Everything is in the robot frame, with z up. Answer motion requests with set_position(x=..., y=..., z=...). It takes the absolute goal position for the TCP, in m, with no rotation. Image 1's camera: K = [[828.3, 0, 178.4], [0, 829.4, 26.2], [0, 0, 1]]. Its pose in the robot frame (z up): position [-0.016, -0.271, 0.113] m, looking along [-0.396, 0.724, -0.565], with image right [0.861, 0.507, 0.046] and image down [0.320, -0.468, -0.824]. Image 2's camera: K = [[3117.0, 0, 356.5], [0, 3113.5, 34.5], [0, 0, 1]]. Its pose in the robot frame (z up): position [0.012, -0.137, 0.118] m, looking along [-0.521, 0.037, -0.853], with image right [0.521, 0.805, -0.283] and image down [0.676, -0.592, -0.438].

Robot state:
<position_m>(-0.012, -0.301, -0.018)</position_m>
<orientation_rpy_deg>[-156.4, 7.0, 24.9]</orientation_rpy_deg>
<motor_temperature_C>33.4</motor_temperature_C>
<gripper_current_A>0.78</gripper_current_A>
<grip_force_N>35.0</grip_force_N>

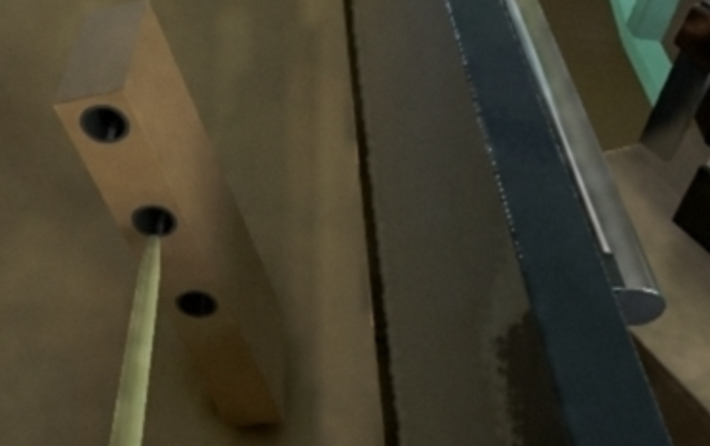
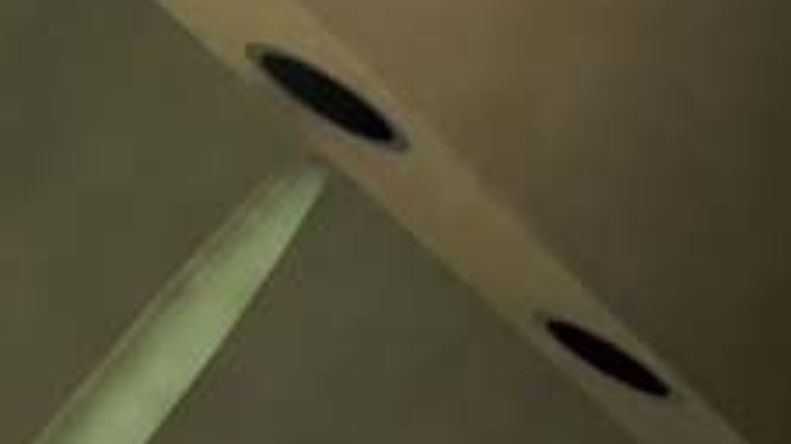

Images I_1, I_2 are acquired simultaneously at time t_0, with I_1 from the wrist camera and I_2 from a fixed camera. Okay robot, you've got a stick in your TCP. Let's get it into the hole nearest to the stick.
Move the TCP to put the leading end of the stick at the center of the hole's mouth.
set_position(x=-0.014, y=-0.298, z=-0.015)

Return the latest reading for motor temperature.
33.4 C
